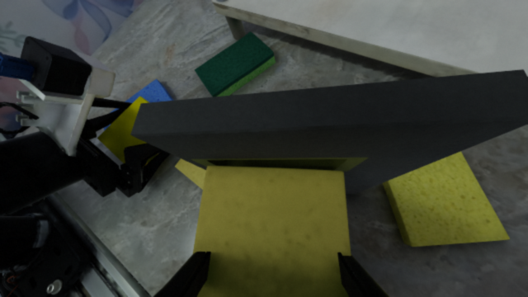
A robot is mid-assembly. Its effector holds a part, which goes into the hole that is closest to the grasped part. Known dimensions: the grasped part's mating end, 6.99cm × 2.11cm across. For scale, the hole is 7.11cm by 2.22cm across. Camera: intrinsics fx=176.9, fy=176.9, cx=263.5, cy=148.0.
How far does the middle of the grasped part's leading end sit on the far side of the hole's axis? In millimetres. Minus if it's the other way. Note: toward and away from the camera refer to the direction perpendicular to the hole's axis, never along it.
2.7
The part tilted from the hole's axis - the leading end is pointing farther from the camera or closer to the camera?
farther
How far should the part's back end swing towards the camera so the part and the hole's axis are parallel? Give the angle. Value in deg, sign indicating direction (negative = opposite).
-3
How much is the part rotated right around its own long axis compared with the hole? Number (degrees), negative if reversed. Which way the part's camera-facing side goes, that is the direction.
10
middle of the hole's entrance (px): (274, 165)
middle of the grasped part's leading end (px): (273, 172)
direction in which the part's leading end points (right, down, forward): [0.05, -0.92, 0.38]
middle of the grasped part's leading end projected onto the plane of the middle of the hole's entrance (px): (273, 166)
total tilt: 3°
